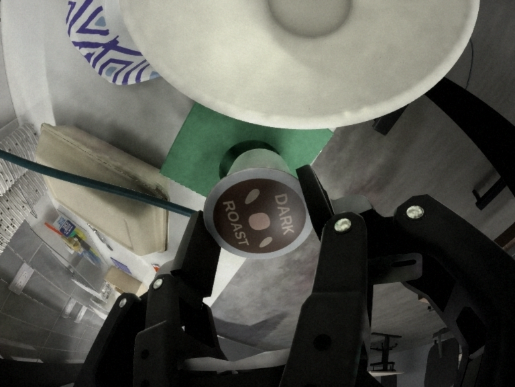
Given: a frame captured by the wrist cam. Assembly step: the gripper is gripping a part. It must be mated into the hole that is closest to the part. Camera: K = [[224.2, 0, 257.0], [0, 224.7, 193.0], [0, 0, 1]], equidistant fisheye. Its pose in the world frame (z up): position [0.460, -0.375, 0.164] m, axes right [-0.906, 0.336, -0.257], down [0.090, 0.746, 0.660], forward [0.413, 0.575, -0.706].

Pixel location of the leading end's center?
(259, 176)
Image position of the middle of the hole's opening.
(251, 171)
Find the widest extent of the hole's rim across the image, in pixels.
65 px
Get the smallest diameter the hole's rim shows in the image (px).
59 px
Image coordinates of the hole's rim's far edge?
(257, 199)
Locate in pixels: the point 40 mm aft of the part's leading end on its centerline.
(259, 214)
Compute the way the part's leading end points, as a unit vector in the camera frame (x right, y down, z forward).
[0.01, -0.51, 0.86]
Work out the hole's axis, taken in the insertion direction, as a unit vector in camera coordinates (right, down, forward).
[-0.09, -0.50, 0.86]
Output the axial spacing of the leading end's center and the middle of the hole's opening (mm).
8 mm
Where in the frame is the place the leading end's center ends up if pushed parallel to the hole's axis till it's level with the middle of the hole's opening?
(258, 171)
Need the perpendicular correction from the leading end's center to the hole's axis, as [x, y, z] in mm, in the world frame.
[3.8, -1.4, 1.5]
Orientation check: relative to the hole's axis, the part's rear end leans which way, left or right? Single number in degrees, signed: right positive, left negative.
-6
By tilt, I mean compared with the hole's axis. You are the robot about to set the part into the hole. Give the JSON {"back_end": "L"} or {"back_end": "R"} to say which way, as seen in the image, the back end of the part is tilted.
{"back_end": "L"}
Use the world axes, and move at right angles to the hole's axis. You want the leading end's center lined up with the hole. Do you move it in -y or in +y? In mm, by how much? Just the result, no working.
-y, 1 mm
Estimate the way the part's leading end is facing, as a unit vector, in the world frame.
[0.30, 0.12, -0.95]
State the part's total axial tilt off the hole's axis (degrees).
6°
